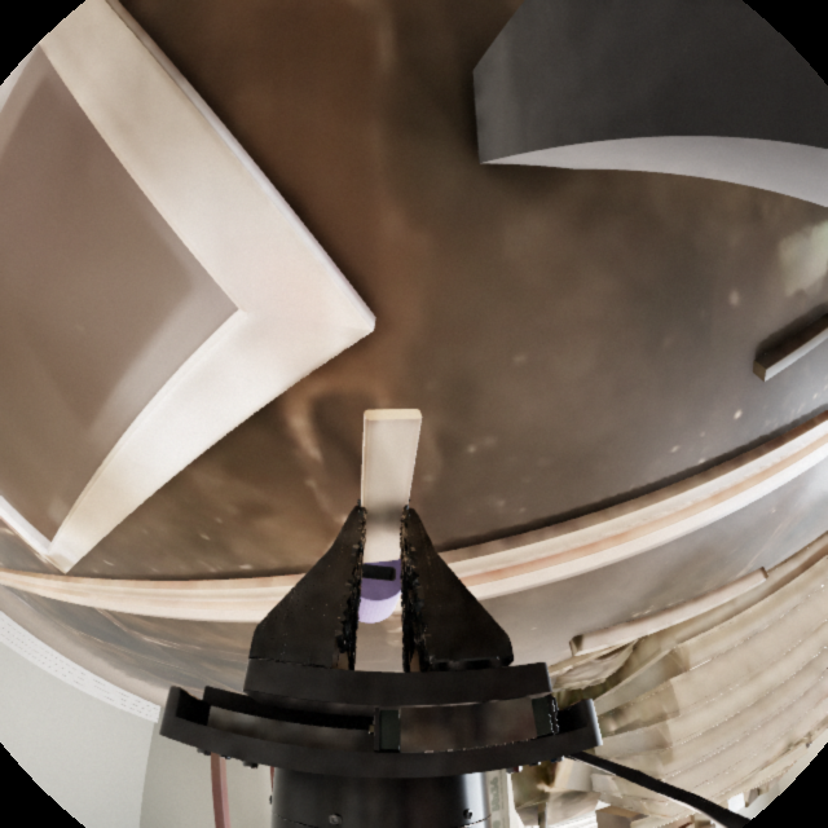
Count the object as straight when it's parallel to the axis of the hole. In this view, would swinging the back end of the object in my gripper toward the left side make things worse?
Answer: Yes
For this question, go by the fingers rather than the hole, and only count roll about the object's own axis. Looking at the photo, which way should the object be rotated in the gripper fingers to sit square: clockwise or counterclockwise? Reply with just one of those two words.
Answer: clockwise
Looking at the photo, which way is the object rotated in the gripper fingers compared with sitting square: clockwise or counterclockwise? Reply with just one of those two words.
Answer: counterclockwise
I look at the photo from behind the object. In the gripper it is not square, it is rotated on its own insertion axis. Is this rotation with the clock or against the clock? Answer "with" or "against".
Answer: against
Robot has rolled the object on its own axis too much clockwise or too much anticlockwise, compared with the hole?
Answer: anticlockwise
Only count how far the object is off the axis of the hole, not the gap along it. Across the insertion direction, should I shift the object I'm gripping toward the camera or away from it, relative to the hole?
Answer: I should shift it away from the camera.
